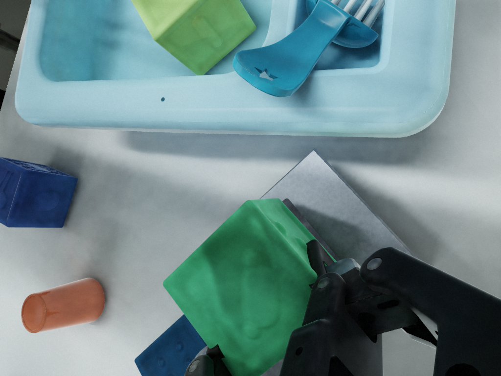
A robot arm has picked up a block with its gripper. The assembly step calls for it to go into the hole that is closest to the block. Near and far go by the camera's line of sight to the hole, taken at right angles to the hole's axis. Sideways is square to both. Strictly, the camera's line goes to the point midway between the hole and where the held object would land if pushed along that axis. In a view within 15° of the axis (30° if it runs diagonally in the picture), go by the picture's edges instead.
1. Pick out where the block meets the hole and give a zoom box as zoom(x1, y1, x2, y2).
zoom(160, 106, 430, 376)
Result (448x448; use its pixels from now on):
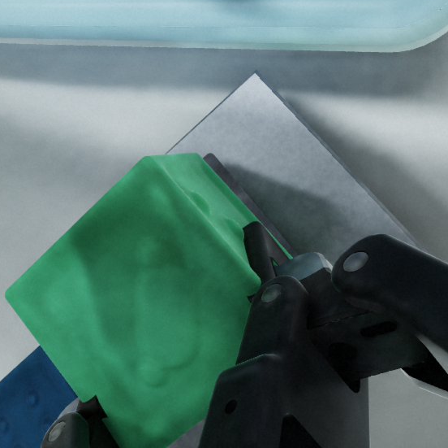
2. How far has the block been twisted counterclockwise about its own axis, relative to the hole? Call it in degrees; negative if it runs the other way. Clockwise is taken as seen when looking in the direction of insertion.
1
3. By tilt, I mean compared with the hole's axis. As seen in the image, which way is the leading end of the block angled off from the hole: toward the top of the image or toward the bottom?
top
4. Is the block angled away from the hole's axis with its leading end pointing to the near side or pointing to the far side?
far side
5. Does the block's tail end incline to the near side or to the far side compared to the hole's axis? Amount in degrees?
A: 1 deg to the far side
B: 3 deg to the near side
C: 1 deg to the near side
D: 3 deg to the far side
B
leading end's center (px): (191, 265)
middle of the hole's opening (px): (201, 262)
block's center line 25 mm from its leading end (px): (171, 284)
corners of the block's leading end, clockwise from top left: (85, 254), (196, 149), (312, 278), (186, 380)
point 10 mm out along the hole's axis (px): (192, 265)
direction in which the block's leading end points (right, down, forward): [0.30, 0.01, 0.95]
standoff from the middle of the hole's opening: 9 mm
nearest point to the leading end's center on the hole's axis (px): (193, 265)
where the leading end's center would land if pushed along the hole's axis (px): (199, 262)
